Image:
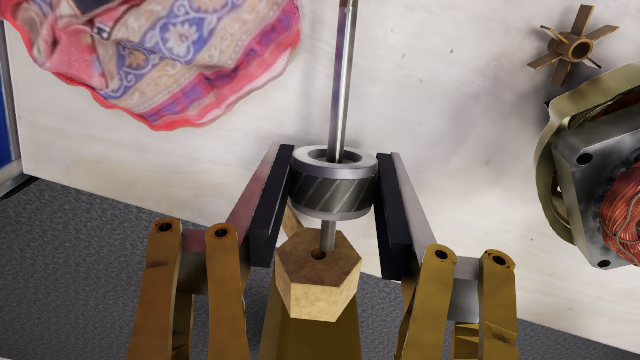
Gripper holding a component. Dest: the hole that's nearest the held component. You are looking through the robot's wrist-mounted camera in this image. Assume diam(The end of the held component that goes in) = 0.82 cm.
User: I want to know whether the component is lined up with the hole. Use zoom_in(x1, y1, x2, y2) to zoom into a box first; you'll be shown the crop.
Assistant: zoom_in(280, 180, 380, 280)
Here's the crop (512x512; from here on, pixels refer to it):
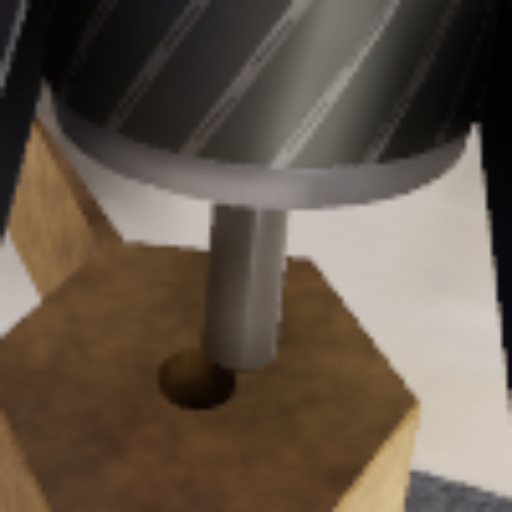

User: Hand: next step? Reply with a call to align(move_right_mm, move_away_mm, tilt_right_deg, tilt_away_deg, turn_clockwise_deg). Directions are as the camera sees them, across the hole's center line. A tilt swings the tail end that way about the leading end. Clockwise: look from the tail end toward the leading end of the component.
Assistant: align(-4.2, -0.6, 0, -14, 0)

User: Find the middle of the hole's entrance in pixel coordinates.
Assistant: (196,379)

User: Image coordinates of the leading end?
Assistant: (237,354)

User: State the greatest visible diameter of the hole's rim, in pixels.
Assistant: 81

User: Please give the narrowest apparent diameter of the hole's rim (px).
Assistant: 60

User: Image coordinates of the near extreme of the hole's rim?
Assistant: (193,410)

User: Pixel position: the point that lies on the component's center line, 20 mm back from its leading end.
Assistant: (252,189)

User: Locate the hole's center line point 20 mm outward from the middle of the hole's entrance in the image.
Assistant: (207,243)

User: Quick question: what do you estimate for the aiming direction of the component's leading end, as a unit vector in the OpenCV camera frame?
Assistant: [-0.07, 0.94, 0.34]

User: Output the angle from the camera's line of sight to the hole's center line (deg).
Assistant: 43.2

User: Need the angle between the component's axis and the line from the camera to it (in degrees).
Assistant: 58.1

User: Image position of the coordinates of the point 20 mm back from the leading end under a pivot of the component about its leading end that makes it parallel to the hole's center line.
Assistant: (250,216)

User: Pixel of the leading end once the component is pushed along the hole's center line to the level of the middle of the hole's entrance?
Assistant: (235,378)

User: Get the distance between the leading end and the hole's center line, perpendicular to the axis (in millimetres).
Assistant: 4.3
